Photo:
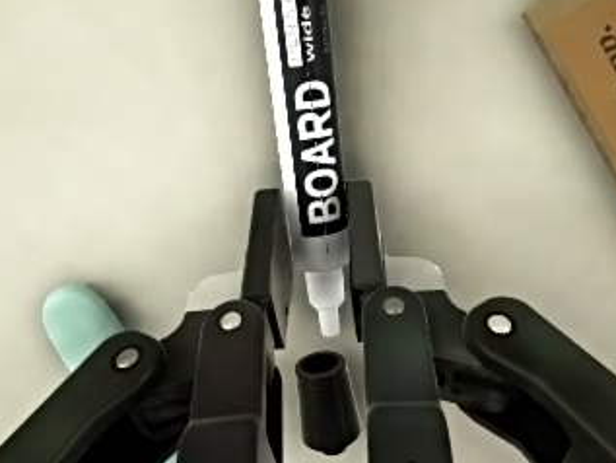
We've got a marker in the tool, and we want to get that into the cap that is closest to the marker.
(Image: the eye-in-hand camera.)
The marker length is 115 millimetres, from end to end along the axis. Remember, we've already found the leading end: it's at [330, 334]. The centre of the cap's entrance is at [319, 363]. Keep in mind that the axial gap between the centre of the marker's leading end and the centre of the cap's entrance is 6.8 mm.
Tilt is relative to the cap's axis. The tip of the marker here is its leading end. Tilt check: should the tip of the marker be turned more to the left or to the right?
right

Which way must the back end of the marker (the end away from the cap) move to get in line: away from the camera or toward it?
Away from the camera

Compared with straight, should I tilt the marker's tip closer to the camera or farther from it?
Closer to the camera.
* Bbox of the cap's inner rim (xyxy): [301, 353, 338, 374]
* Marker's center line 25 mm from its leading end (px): [322, 258]
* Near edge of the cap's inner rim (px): [321, 373]
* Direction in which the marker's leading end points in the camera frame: [0.10, 0.95, 0.28]
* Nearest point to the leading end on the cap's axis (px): [316, 342]
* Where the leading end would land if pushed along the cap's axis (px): [334, 355]
